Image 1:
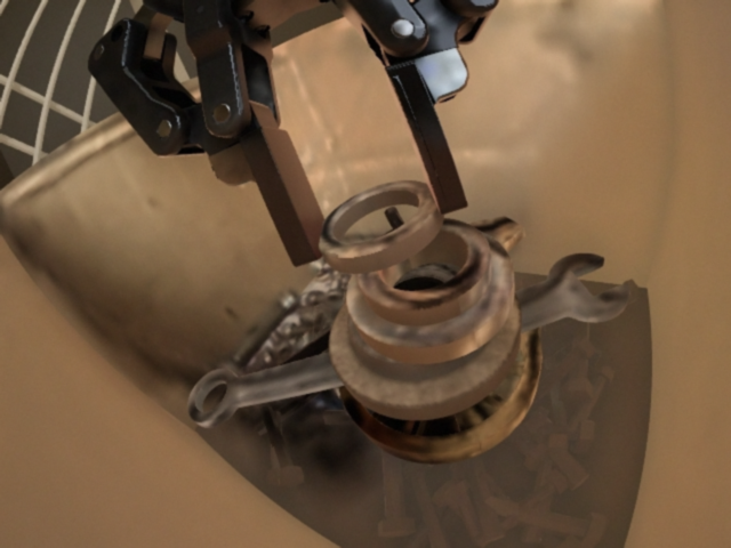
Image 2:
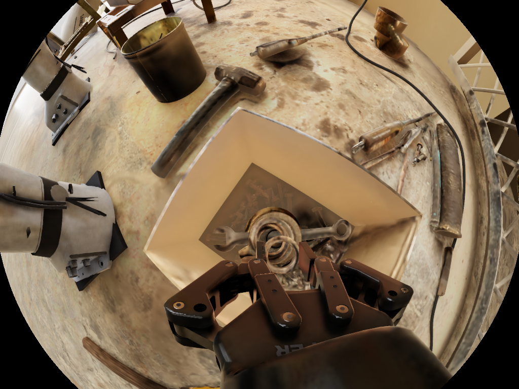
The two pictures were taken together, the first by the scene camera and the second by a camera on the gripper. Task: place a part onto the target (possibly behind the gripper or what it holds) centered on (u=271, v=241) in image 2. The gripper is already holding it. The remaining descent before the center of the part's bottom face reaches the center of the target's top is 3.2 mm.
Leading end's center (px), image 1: (381, 229)
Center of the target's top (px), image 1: (422, 253)
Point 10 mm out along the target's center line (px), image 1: (413, 220)
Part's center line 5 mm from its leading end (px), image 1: (375, 215)
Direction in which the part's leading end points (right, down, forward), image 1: [0.38, 0.72, 0.58]
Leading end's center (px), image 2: (280, 254)
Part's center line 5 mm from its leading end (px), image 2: (281, 255)
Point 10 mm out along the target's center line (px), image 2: (271, 242)
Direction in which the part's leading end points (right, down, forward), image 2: [-0.04, 0.20, 0.98]
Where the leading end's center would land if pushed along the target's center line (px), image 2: (280, 253)
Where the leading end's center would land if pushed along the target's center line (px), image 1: (385, 238)
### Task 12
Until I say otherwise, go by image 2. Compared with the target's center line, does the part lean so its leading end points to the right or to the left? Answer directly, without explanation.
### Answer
Left
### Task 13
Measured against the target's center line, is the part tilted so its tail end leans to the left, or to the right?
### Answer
Right
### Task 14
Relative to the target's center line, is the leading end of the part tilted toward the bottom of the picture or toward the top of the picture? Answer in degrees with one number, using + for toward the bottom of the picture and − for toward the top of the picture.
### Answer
1
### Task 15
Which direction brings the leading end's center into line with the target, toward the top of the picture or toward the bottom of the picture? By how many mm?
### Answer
12 mm up
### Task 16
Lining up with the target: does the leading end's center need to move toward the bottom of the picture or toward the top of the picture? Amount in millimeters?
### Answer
12 mm up
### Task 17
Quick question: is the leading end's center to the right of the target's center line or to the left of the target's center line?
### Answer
Right
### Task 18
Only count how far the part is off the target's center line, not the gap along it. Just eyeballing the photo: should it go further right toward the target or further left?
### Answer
It should go further left.
